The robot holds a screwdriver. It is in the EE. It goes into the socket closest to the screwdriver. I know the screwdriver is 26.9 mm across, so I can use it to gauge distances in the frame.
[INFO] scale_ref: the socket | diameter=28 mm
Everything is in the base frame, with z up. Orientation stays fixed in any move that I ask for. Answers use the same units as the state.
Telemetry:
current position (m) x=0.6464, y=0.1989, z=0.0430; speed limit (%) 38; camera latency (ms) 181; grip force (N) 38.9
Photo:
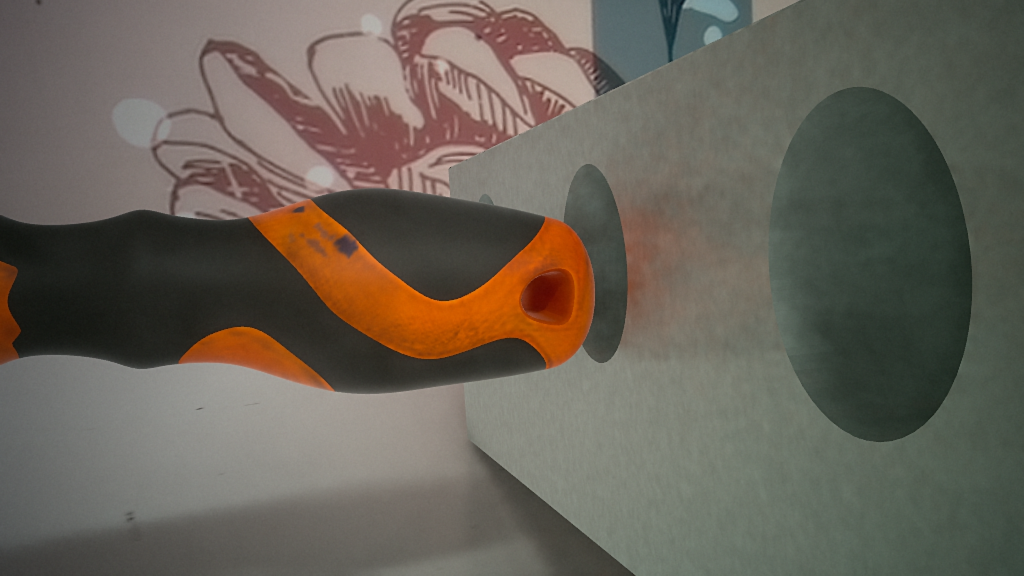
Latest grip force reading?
38.9 N
